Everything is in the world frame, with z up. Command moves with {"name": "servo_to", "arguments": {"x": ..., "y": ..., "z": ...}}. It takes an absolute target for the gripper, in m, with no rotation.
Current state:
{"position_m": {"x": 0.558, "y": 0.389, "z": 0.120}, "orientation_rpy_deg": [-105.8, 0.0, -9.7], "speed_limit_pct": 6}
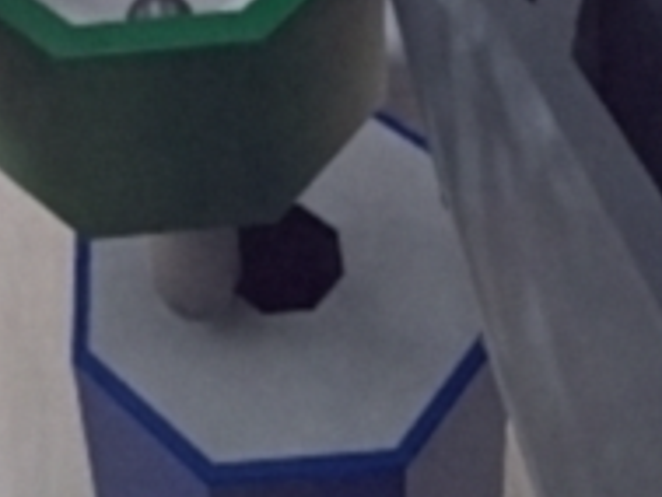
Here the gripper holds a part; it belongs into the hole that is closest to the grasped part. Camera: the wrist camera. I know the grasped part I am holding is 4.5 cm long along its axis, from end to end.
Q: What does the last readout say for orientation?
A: [-105.8, 0.0, -9.7]
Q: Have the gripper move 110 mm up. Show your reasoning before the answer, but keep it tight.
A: Now at {"x": 0.558, "y": 0.389, "z": 0.120}
Move by {"x": 0.000, "y": 0.000, "z": 0.110}
x: 0.558 + 0.000 = 0.558
y: 0.389 + 0.000 = 0.389
z: 0.120 + 0.110 = 0.230
=> {"name": "servo_to", "arguments": {"x": 0.558, "y": 0.389, "z": 0.230}}
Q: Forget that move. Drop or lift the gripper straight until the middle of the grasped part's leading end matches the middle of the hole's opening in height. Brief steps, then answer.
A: Now at {"x": 0.558, "y": 0.389, "z": 0.120}
Move by {"x": 0.000, "y": 0.000, "z": -0.001}
x: 0.558 + 0.000 = 0.558
y: 0.389 + 0.000 = 0.389
z: 0.120 - 0.001 = 0.119
=> {"name": "servo_to", "arguments": {"x": 0.558, "y": 0.389, "z": 0.119}}
